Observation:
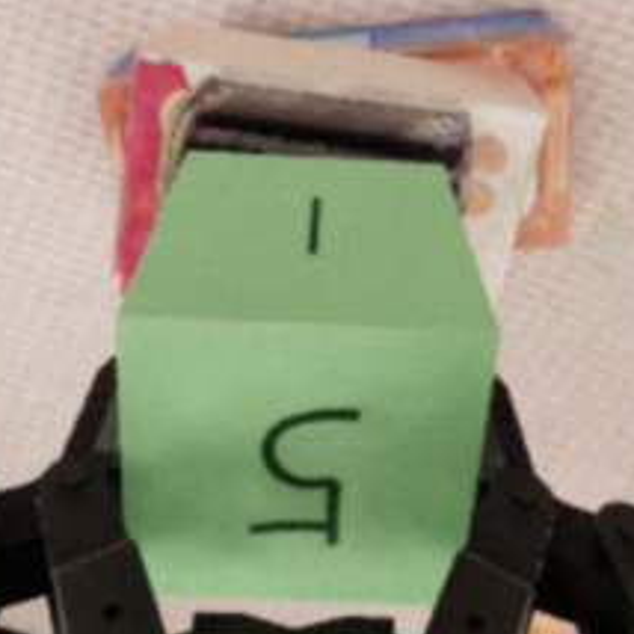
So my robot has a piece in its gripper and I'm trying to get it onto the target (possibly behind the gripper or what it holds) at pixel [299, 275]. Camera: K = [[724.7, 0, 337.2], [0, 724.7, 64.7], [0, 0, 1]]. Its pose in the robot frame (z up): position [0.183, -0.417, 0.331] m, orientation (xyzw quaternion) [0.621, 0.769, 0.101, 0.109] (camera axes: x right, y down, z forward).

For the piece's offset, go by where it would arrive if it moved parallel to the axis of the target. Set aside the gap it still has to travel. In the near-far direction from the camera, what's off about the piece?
It's too near the camera.

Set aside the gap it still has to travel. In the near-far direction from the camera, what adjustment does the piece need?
Move it farther from the camera.

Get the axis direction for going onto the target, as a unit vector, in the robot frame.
[0.00, 0.00, -1.00]

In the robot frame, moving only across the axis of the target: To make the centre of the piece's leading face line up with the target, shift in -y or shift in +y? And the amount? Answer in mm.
-y, 2 mm

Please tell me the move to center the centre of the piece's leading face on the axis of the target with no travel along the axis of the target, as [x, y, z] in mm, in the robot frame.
[9.0, -1.9, 0.0]

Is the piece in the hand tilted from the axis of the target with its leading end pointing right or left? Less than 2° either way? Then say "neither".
Left

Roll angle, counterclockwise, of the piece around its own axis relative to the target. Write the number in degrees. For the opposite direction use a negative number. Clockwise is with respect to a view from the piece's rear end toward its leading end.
4

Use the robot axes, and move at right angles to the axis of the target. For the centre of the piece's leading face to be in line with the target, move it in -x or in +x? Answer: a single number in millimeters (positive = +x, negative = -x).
9
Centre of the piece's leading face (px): (309, 267)
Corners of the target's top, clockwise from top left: (159, 135), (472, 178), (426, 402), (144, 362)
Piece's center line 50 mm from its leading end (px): (303, 399)
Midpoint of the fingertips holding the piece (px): (304, 370)
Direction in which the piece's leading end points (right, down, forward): [-0.01, -0.31, 0.95]
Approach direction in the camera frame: [0.04, -0.29, 0.96]
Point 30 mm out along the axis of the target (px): (289, 341)
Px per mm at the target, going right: 3.4
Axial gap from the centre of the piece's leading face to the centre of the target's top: 8 mm
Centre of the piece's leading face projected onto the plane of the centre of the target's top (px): (312, 250)
